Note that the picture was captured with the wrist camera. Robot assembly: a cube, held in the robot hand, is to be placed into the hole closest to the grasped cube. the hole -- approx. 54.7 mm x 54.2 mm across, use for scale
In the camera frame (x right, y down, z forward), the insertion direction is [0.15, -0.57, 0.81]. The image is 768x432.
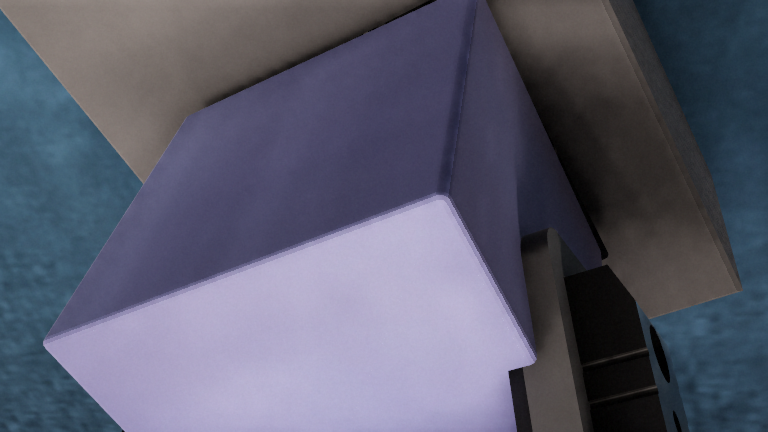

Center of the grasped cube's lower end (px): (401, 186)
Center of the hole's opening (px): (401, 194)
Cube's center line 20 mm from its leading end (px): (384, 263)
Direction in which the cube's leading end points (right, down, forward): [0.14, -0.58, 0.80]
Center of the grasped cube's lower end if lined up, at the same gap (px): (399, 203)
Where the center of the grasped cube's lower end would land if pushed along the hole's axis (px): (403, 176)
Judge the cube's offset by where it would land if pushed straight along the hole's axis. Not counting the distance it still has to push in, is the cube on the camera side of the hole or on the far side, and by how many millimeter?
On the camera side, 3 mm.
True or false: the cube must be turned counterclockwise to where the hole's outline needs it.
True
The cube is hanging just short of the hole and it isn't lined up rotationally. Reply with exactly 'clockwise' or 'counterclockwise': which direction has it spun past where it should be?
clockwise
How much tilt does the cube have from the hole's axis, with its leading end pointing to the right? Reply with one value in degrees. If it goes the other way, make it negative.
-1
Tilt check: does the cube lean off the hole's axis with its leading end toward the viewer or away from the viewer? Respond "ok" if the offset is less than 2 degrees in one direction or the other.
ok
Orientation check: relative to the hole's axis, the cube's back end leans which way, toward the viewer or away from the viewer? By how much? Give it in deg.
0 degrees
